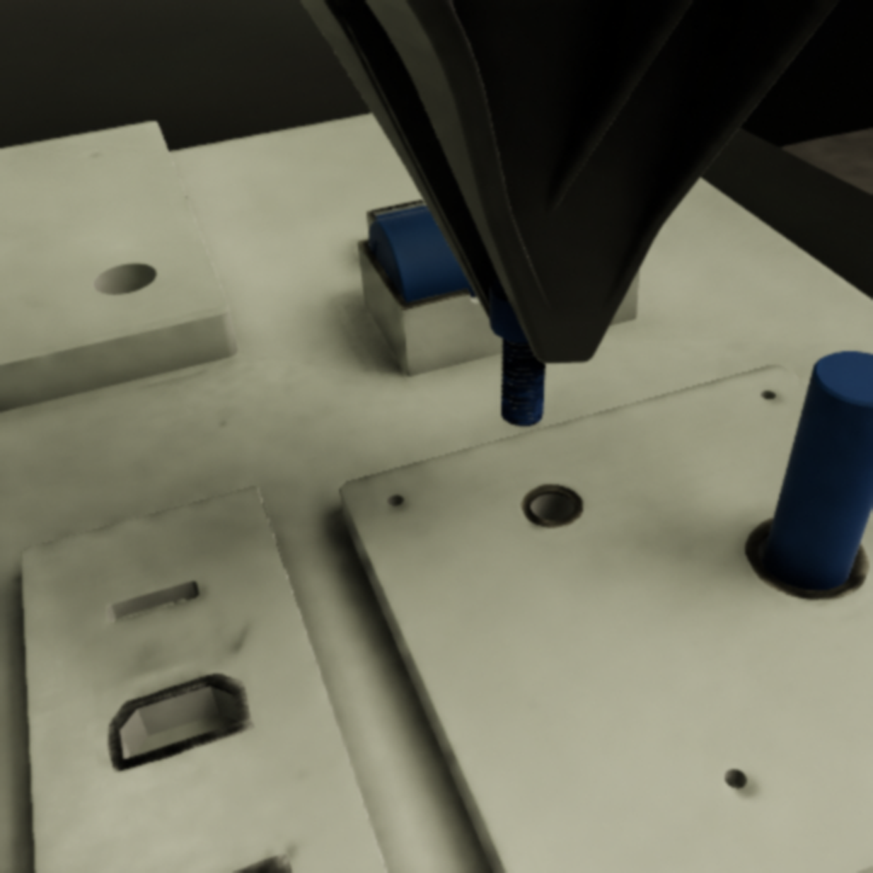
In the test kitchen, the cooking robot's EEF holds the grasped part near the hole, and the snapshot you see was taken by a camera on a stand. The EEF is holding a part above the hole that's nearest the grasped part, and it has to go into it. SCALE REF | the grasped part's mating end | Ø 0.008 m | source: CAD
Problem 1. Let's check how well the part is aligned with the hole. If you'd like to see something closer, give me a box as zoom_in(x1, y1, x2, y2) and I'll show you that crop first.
zoom_in(400, 330, 680, 610)
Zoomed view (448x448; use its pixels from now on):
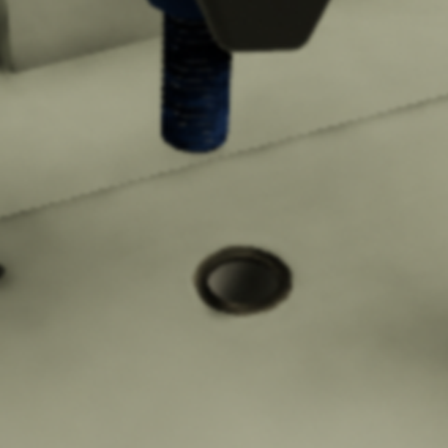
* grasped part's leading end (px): (194, 135)
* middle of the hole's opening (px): (242, 280)
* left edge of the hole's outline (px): (207, 279)
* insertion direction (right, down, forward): [0.06, 0.78, 0.62]
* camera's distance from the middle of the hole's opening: 20.9 cm
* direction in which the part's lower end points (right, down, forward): [0.03, 0.79, 0.61]
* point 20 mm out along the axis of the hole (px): (244, 157)
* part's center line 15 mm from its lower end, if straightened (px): (193, 30)
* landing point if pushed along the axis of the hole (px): (195, 279)
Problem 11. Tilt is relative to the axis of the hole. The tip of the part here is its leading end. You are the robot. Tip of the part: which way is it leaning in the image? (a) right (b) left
b
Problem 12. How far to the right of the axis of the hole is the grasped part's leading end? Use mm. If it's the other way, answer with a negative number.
-6.0
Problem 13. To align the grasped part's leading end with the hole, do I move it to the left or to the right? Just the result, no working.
right
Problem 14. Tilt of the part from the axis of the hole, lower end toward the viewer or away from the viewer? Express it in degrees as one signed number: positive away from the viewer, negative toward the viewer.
-1
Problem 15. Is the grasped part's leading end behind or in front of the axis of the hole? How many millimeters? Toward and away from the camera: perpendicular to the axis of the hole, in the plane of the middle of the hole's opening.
behind, 0.1 mm
